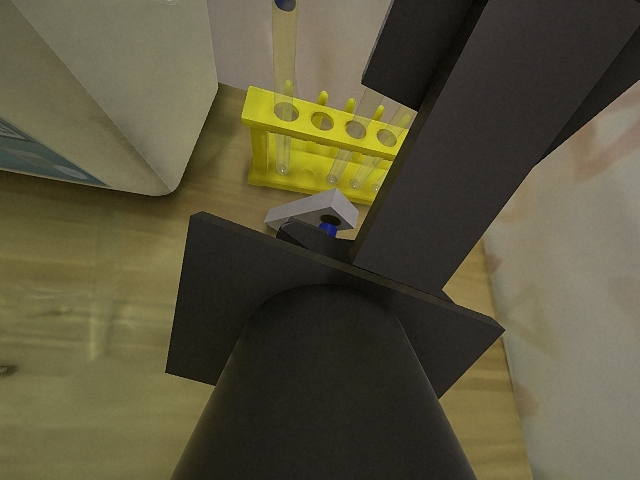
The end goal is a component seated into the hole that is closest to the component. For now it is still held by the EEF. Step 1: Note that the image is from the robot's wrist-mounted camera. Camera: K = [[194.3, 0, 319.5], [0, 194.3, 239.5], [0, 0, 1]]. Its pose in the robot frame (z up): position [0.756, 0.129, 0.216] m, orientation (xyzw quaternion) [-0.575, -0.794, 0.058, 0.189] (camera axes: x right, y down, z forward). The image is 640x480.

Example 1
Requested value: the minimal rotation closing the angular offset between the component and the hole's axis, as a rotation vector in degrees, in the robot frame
[0, -5, -1]
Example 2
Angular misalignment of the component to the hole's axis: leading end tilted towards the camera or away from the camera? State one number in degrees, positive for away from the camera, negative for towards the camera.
-5
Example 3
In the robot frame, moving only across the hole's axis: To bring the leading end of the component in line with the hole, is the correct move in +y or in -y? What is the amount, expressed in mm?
1 mm -y
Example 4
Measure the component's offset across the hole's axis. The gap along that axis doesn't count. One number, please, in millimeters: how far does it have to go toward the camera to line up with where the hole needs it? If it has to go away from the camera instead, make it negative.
+4 mm
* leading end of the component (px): x=328, y=226
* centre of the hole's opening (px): x=330, y=220
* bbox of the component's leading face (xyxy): [319, 222, 337, 230]
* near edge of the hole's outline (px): x=331, y=215
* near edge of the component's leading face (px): x=329, y=223
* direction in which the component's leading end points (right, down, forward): [0.27, -0.92, 0.28]
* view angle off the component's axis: 69 deg
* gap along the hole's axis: 4 mm
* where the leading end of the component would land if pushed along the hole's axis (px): x=329, y=222
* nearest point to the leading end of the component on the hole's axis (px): x=329, y=224
